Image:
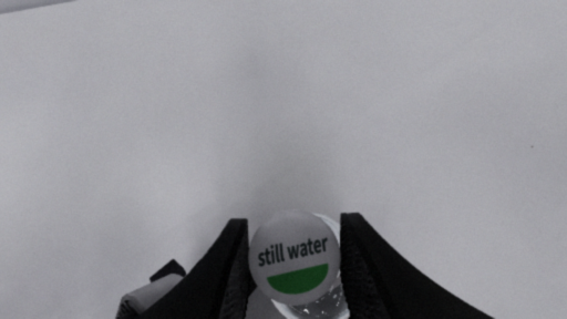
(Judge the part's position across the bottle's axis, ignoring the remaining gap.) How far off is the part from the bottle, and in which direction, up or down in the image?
4 mm down
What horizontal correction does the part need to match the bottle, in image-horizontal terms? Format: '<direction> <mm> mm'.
right 7 mm
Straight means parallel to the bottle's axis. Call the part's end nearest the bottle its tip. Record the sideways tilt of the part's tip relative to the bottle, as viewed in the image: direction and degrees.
Left, 5°
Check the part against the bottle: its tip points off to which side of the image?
Left
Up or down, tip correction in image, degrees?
Down 16°
